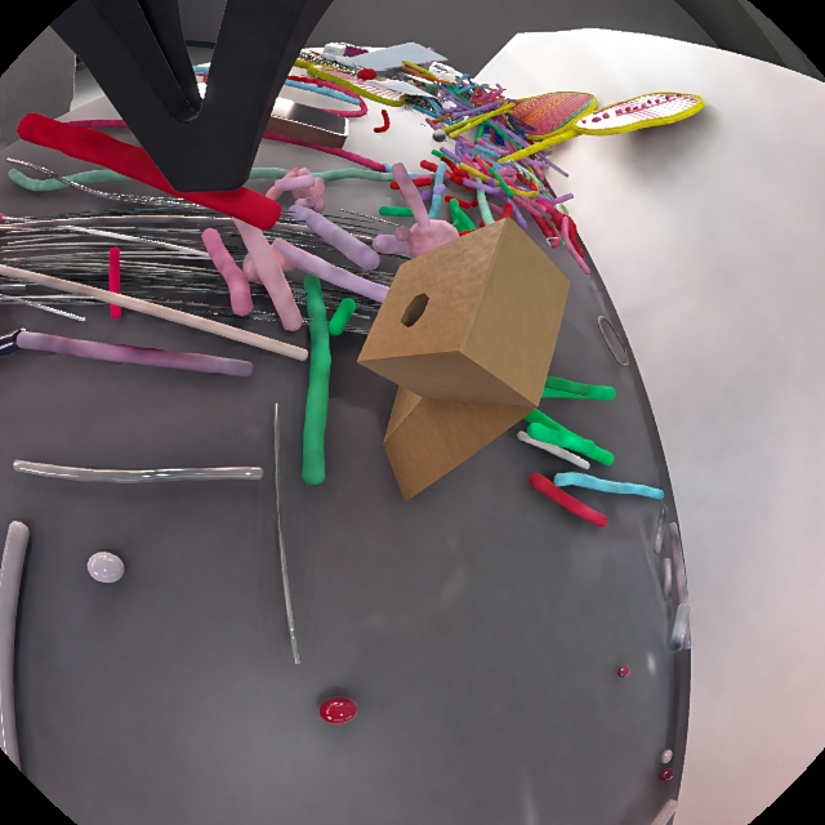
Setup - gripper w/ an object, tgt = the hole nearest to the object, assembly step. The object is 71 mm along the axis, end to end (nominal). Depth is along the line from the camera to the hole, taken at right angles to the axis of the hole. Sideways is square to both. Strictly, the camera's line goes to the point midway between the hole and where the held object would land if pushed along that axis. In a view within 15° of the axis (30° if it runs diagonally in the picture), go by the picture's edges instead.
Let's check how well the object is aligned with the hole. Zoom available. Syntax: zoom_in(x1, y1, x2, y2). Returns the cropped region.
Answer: zoom_in(180, 150, 470, 440)
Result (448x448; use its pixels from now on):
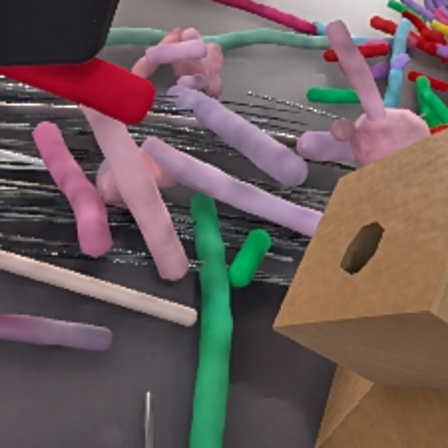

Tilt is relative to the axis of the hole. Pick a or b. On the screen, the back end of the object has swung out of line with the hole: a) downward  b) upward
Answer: a

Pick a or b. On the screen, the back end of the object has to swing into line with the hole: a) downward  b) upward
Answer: b

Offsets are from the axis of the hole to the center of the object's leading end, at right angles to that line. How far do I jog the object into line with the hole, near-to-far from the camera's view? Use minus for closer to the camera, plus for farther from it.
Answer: -2 mm

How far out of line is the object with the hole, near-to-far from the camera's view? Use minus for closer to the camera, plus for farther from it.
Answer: +2 mm
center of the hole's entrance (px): (361, 248)
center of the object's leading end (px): (151, 108)
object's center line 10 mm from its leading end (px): (83, 77)
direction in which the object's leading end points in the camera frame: [0.80, 0.34, 0.48]
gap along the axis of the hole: 0.034 m
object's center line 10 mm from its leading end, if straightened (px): (85, 72)
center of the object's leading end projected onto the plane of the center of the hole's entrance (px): (362, 239)
